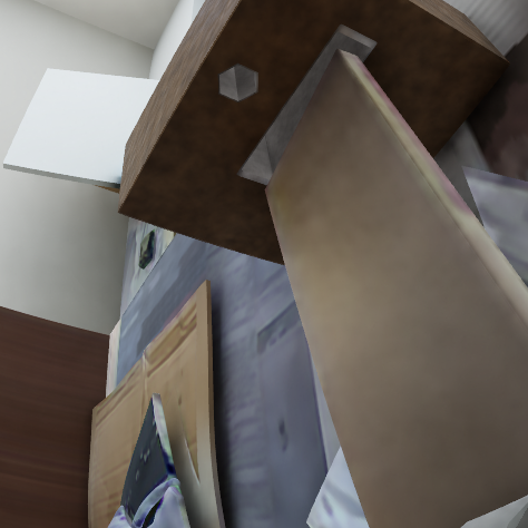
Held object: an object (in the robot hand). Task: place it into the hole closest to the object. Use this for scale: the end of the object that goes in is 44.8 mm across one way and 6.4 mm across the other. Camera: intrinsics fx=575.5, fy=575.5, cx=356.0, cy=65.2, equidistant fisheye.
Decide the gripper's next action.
Swing the object's tail end 4 degrees left and 6 degrees farther from the camera, pivoting on its leading end. Turn it 5 degrees clockwise, as seen from its tail end. Shift the object 2 mm closer to the camera. Then slide it straight in.
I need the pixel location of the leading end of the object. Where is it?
[308, 124]
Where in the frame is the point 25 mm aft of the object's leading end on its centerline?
[332, 176]
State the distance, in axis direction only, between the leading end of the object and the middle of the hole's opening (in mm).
3
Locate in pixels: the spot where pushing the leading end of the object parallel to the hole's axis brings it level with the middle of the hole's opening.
[306, 117]
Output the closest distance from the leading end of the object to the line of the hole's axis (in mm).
2
